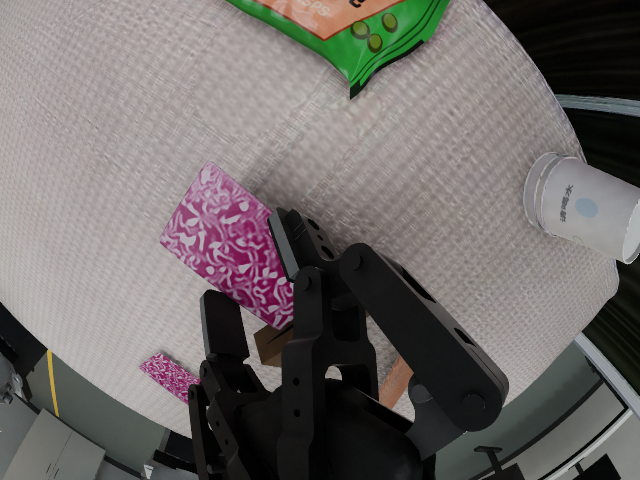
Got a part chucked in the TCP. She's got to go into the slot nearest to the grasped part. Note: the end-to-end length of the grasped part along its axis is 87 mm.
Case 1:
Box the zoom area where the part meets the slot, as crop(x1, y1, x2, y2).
crop(100, 90, 440, 430)
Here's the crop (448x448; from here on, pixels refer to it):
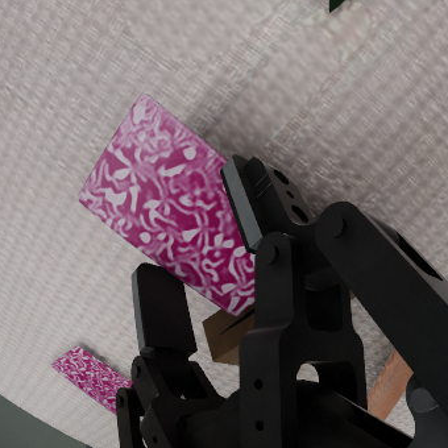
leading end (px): (278, 282)
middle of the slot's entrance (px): (275, 296)
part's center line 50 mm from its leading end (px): (180, 209)
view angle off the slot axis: 37°
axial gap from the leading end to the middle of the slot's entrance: 10 mm
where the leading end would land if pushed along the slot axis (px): (290, 288)
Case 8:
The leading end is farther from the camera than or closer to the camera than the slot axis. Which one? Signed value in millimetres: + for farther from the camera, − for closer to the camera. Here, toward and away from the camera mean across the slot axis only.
-6
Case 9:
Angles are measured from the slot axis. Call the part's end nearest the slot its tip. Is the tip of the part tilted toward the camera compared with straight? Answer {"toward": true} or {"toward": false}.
{"toward": true}
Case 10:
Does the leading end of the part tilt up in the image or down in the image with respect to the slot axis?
down
